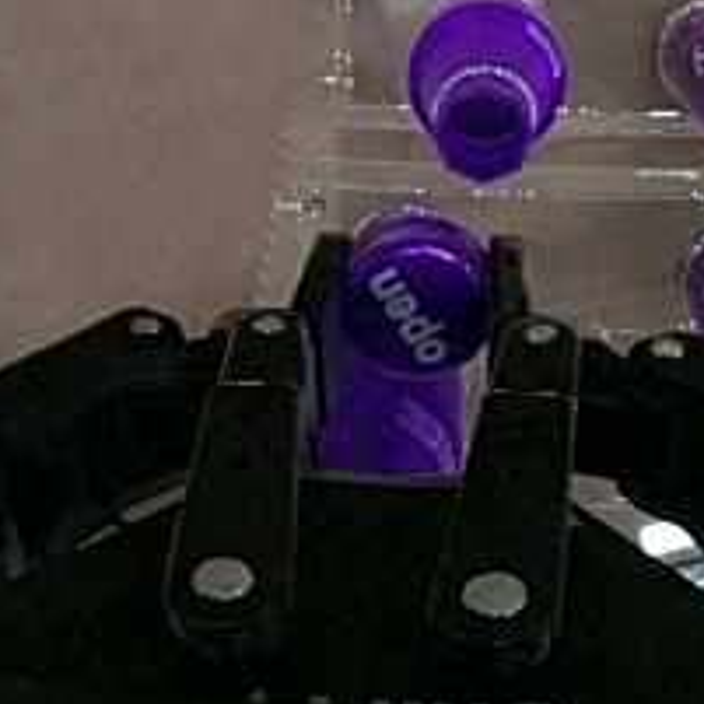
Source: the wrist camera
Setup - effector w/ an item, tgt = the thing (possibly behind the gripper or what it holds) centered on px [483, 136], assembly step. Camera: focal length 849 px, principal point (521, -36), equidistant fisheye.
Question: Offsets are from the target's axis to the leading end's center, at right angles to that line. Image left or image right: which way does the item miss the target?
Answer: Image left

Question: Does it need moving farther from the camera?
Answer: No.

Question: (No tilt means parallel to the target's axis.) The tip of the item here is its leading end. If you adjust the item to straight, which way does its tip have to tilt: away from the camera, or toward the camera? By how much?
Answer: Toward the camera, 7 degrees

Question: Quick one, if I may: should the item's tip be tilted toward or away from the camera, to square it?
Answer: Toward
